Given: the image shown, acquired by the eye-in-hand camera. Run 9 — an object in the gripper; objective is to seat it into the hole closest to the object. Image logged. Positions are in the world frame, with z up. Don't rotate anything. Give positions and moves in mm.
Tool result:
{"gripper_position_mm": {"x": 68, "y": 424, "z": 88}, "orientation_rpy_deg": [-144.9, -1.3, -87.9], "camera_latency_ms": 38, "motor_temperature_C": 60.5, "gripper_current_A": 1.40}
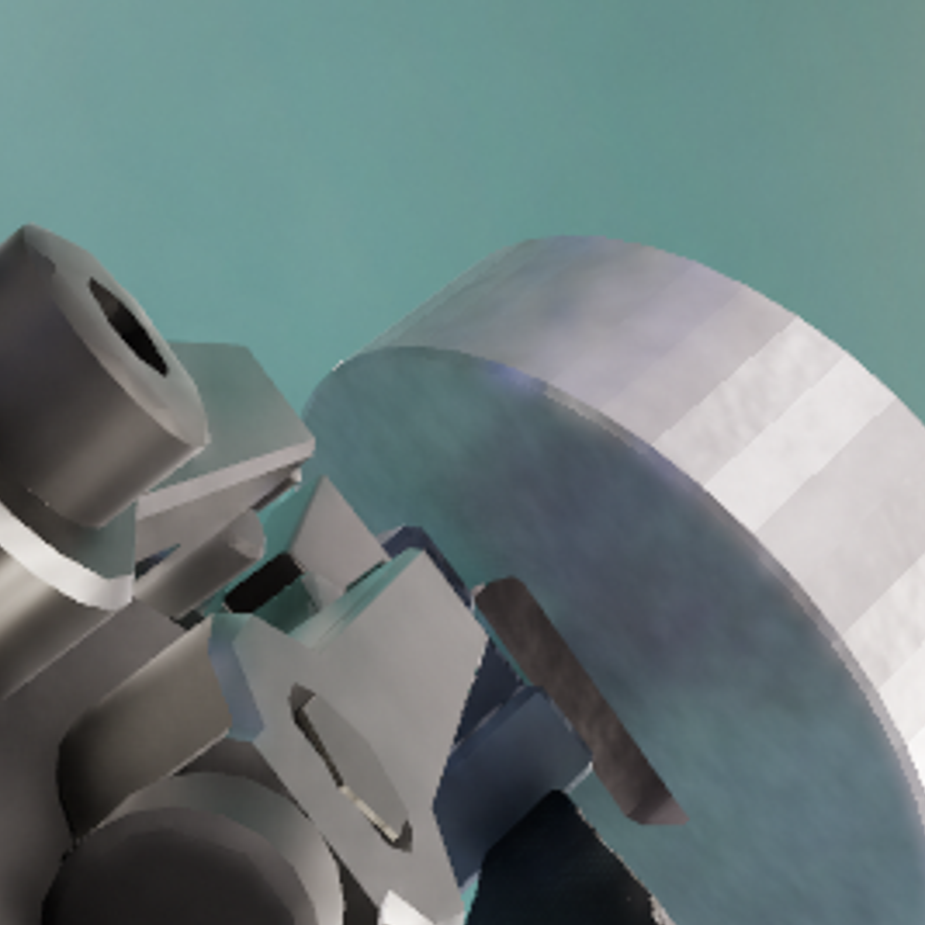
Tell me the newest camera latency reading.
38 ms
